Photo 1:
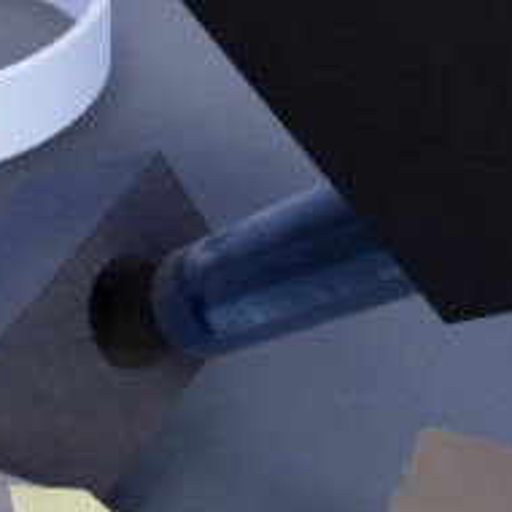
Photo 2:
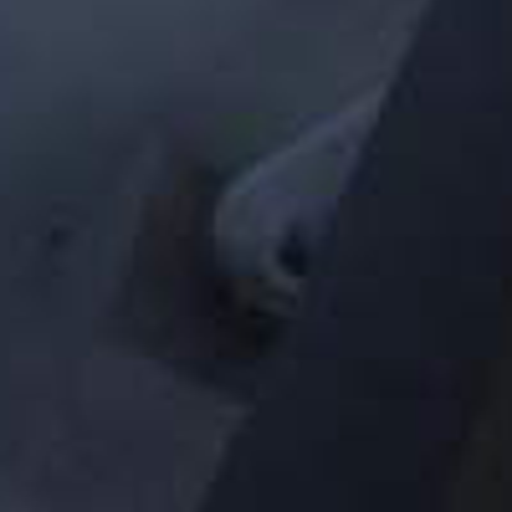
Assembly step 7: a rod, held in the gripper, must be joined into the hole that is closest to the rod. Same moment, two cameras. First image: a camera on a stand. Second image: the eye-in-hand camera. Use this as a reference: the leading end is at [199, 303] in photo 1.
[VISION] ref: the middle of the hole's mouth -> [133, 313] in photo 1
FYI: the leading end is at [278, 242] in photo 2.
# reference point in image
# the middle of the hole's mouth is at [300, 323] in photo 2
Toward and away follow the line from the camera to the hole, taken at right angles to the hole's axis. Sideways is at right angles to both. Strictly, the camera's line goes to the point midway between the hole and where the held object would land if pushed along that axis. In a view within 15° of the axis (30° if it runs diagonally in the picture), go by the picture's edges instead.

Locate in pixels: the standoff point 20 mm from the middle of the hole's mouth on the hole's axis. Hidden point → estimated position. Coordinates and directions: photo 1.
[264, 303]
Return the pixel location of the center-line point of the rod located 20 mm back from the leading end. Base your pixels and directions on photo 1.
[309, 261]
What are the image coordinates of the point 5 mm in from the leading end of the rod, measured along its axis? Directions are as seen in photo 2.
[307, 227]
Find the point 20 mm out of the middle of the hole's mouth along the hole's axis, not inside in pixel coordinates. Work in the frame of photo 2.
[427, 216]
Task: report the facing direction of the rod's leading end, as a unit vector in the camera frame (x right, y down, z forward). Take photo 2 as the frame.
[-0.50, 0.31, 0.81]
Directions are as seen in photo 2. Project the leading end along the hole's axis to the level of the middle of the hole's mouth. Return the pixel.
[254, 264]
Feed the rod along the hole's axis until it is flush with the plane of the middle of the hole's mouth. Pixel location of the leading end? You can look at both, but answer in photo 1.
[174, 305]
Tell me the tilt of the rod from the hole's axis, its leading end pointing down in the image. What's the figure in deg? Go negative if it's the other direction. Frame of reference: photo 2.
-9
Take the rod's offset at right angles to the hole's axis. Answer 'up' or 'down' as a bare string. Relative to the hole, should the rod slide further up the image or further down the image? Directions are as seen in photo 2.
down
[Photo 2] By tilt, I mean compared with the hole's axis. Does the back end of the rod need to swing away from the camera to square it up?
Yes
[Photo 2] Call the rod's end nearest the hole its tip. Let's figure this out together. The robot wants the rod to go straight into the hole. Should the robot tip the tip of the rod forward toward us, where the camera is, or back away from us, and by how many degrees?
Forward toward us, 12 degrees.
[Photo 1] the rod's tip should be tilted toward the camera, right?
yes
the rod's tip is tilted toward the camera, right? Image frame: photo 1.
no
